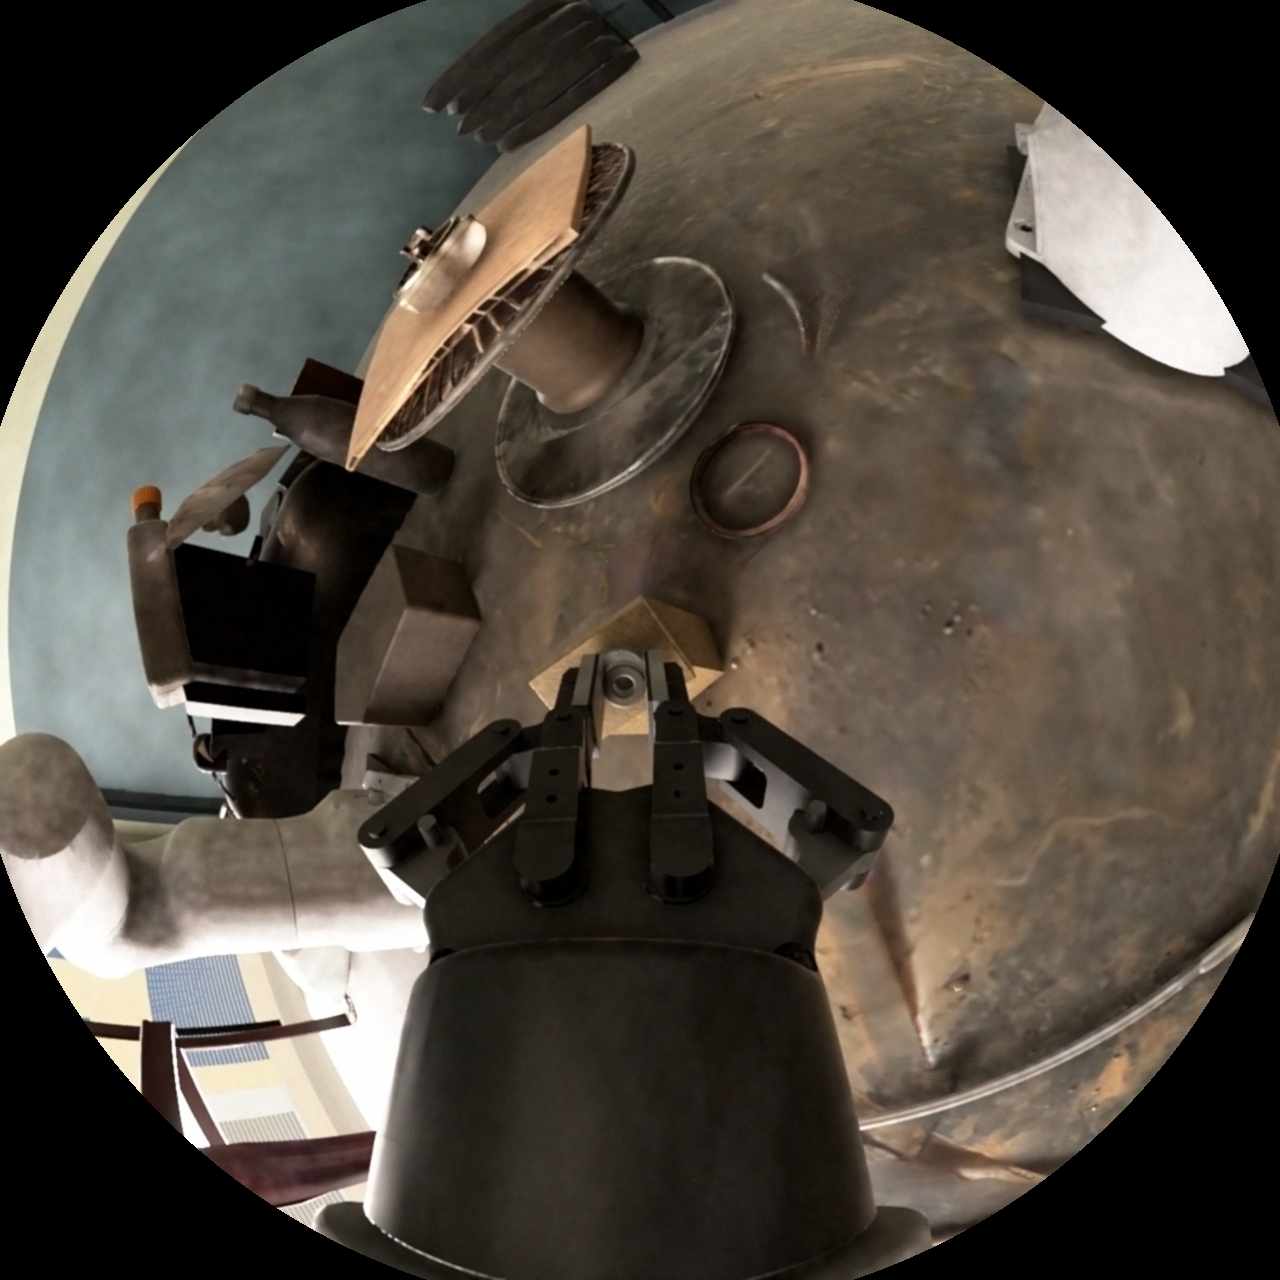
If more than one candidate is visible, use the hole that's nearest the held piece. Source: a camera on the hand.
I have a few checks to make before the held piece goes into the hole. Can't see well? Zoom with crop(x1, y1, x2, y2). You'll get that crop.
crop(560, 620, 680, 740)
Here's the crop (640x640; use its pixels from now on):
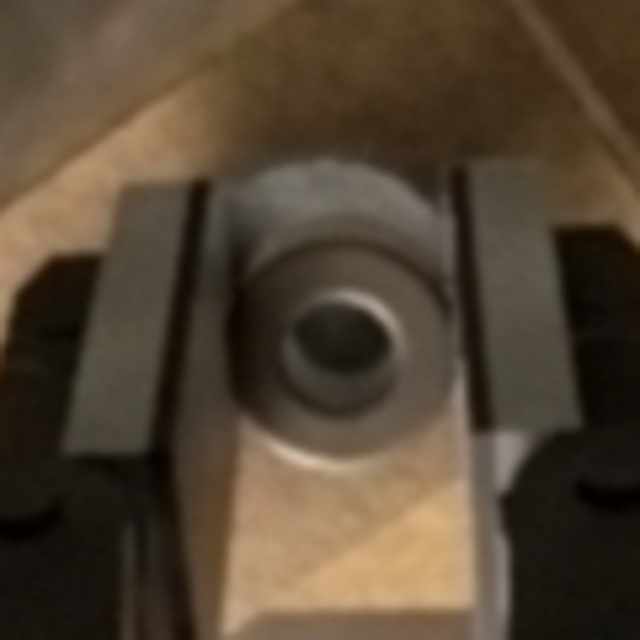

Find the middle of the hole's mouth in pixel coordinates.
(325, 298)

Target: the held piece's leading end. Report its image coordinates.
(344, 322)

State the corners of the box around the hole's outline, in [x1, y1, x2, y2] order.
[182, 161, 468, 430]

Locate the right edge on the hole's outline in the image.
(468, 311)

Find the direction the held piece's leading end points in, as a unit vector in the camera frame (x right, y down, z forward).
[0.00, -0.13, 0.99]

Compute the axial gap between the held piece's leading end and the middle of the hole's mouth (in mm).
4.4 mm

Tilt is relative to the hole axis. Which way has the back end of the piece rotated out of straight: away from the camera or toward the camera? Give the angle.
Toward the camera, 7°
